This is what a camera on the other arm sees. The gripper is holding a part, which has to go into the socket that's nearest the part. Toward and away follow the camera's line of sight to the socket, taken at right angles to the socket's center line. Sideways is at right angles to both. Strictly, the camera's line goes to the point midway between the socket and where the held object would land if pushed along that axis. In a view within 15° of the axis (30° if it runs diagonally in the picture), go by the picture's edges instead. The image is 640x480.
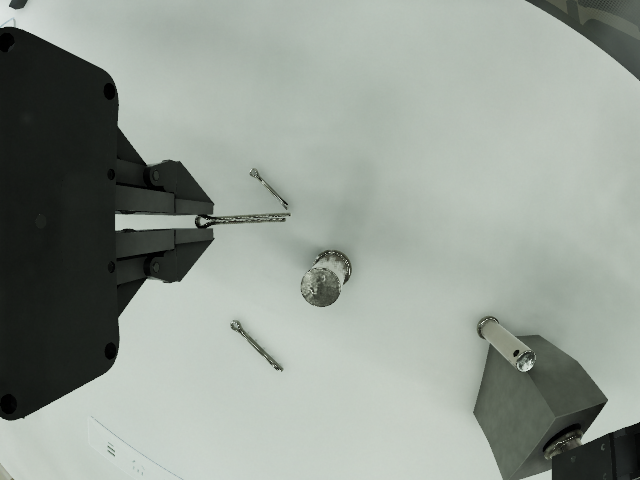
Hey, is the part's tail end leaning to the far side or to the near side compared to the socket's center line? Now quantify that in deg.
Far side, 4 deg
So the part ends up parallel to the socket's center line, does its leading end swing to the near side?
No
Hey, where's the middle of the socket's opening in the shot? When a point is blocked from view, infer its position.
(562,438)
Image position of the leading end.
(562,441)
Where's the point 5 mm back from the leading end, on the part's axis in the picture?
(565,448)
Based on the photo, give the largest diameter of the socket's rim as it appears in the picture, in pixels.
47 px
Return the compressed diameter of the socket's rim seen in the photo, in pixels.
14 px
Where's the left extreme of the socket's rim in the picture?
(543,451)
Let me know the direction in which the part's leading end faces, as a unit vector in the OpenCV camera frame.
[0.03, -0.41, 0.91]
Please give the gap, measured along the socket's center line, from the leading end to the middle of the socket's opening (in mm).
1.6 mm
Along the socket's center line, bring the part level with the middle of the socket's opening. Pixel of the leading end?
(561,440)
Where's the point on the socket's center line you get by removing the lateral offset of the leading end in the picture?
(563,440)
